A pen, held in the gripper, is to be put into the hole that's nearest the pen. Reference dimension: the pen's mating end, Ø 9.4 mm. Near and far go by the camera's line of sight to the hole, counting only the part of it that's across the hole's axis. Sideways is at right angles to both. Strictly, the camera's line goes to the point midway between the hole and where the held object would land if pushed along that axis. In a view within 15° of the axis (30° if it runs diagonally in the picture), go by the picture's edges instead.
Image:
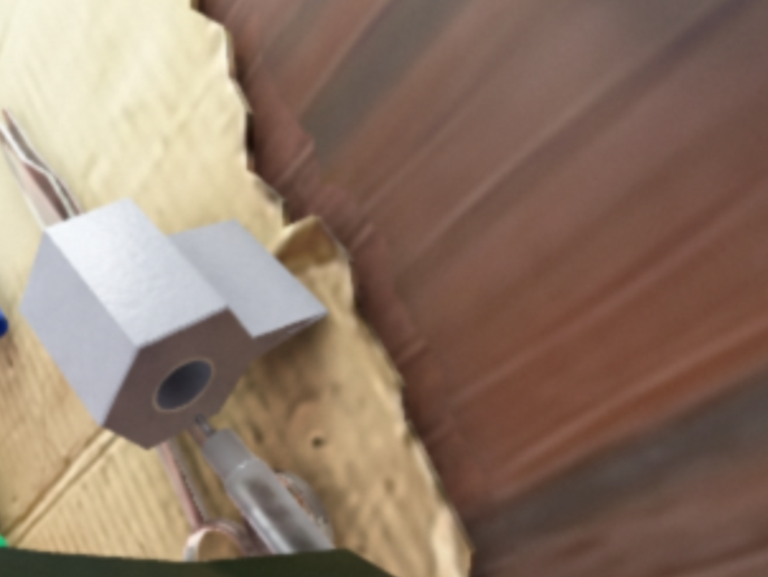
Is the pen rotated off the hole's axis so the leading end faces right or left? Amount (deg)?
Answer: left, 0.2 degrees

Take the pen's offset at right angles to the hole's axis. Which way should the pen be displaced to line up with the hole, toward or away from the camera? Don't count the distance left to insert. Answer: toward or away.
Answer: toward

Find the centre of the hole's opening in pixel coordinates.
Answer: (184, 385)

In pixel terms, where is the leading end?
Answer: (195, 415)

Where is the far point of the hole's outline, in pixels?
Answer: (194, 398)

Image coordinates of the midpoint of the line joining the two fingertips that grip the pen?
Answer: (310, 575)

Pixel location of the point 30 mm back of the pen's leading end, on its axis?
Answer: (284, 527)

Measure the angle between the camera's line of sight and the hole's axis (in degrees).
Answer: 58.5 degrees

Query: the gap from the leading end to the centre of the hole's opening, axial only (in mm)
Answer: 4.6 mm

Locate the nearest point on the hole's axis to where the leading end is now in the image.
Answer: (196, 401)

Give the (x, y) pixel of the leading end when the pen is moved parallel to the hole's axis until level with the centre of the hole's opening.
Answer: (183, 400)
